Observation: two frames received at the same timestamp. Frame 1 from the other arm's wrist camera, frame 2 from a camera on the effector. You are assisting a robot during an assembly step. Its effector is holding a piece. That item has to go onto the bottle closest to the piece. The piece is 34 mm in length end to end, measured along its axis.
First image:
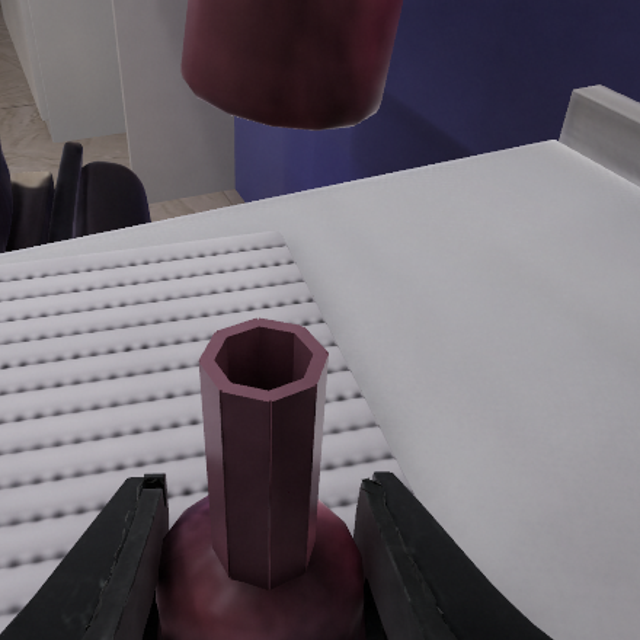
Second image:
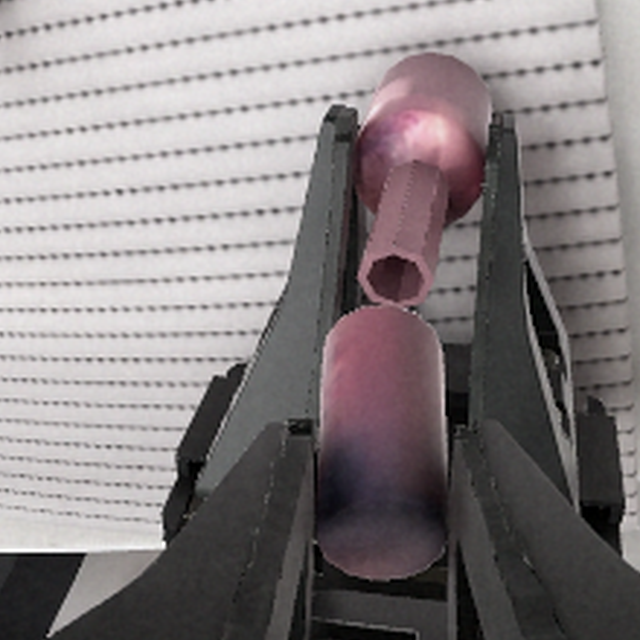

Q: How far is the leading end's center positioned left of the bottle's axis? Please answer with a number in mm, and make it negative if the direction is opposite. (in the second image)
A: -0.4

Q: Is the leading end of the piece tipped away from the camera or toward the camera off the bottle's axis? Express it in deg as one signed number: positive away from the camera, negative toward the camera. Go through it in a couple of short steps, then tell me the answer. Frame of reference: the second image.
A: If it were straight, the piece would be seen about 41° from end-on
It's seen about 39° from end-on
Its back end leans 41 - 39 = 2° toward the camera, so its leading end points away from the camera
=> 2

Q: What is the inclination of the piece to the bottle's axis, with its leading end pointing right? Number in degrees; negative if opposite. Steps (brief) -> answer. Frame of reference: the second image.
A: Leading end at [382, 350]
30 mm back along its center line: [382, 519]
If it were straight, that would be at [343, 521]
The difference has a component of 36.7 px right
At about 9.22 px/mm, that's 36.7 / 9.22 = 4.0 mm
Its back end leans asin(4.0 / 30) = 8° that way, so its leading end points left
=> -8

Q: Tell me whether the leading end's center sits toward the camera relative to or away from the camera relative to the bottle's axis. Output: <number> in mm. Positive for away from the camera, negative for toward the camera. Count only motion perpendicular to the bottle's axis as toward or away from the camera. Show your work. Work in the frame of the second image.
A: The second image: leading end at [382, 350], bottle at [395, 279]
The first image: leading end at [279, 94], bottle at [264, 356]
Let g be the gap along the axis, d the offset away from the second image's camera, and s the offset to the right in the second image
s ≈ 0.4 mm
In the second image it looks 9.9 mm out along the axis: 0.59 g + 0.81 d = 9.9
In the first image it looks 21.1 mm out along the axis: 0.77 g - 0.64 d - 0.08 s = 21.1
Solving: g = 23.4 mm, d = -4.8 mm
=> -4.8
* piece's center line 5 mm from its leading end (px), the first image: [290, 29]
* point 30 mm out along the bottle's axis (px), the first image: [268, 27]
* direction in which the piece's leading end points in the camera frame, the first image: [-0.14, 0.78, 0.60]
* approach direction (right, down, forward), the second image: [0.14, -0.42, 0.90]
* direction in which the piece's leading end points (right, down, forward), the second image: [0.01, -0.39, 0.92]
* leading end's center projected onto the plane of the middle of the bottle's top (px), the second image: [403, 255]
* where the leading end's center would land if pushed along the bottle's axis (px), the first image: [274, 326]
